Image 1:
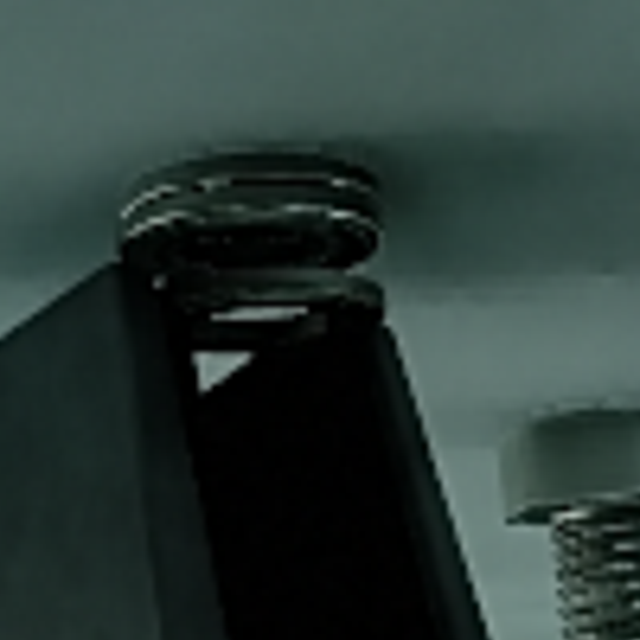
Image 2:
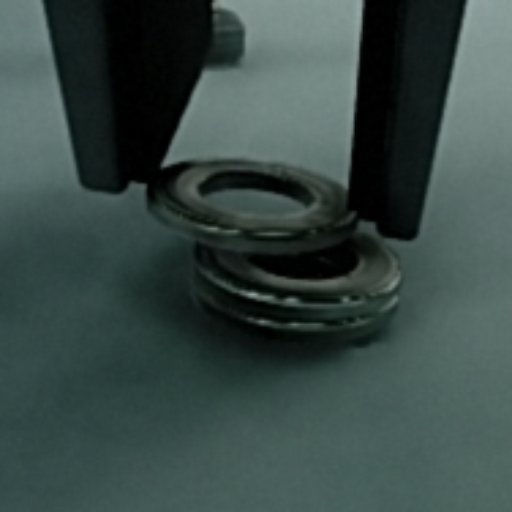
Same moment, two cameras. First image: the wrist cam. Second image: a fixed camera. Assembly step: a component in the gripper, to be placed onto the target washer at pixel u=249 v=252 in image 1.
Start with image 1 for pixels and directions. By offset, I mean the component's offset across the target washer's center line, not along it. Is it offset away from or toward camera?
Away

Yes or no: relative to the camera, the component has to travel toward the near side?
Yes
